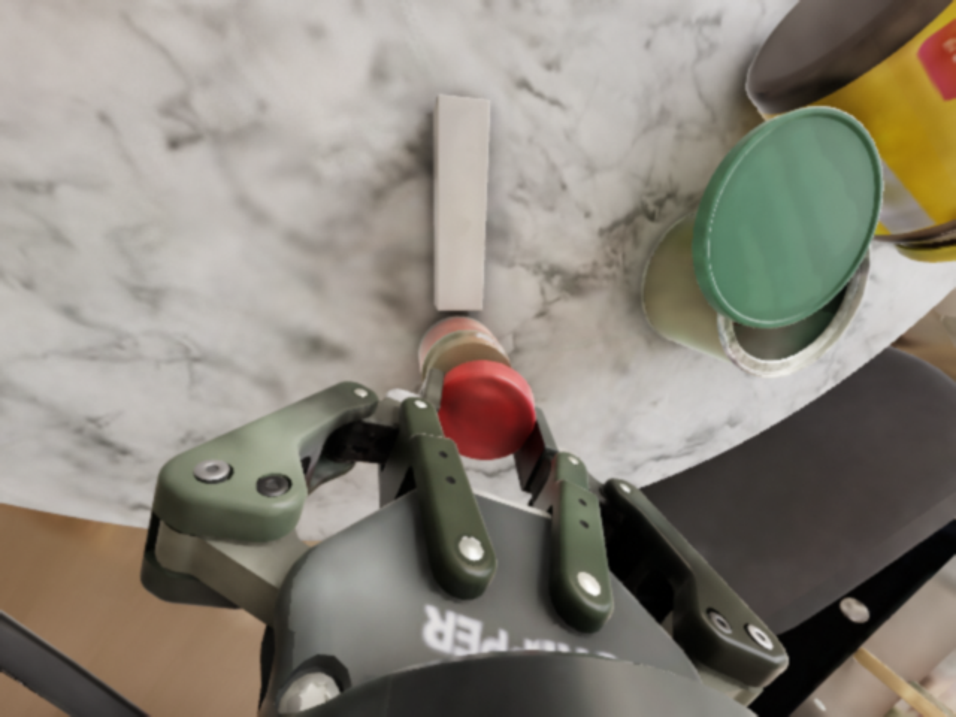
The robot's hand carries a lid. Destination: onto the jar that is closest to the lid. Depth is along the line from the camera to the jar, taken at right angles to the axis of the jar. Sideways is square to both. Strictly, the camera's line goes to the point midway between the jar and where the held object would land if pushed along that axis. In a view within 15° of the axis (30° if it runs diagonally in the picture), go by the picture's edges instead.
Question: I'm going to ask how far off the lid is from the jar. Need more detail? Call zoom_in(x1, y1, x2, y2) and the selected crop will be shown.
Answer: zoom_in(380, 310, 560, 490)
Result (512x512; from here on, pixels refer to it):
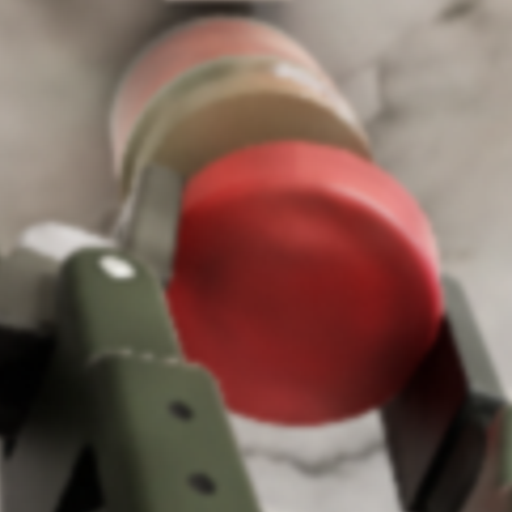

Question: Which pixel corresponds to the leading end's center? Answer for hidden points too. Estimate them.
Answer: (296, 268)

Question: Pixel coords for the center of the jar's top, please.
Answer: (262, 213)

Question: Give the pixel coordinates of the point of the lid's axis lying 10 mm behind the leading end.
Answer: (295, 306)

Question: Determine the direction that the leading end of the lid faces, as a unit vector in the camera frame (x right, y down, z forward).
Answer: [0.04, -0.44, 0.89]

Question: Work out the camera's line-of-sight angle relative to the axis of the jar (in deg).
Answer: 25 deg

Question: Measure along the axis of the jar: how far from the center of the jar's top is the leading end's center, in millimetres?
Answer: 9 mm

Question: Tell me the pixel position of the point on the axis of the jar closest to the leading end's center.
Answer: (273, 236)

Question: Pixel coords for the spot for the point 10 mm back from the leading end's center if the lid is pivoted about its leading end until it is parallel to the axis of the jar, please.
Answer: (312, 297)

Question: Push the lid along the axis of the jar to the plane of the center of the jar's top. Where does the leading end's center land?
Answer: (284, 244)

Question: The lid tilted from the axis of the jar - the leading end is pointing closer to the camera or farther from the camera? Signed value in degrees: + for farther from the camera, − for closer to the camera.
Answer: -1

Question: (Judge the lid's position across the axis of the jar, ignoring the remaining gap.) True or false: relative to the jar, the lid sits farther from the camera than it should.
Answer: True

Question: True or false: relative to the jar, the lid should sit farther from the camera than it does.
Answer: False

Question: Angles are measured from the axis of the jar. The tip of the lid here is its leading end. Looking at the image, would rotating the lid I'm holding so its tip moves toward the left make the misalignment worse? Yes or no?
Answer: No
